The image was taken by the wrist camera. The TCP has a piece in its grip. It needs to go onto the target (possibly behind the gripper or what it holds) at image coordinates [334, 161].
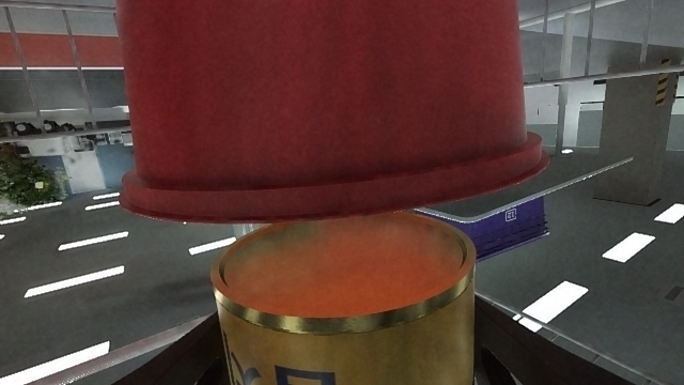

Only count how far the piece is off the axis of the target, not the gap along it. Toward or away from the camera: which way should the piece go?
Away from the camera
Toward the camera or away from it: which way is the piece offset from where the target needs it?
Toward
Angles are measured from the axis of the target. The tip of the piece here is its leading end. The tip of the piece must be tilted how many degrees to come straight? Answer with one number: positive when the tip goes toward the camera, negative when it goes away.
+2°
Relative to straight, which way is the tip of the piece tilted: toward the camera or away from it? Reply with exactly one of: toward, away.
away
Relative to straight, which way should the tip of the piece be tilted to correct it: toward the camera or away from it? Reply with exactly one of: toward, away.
toward
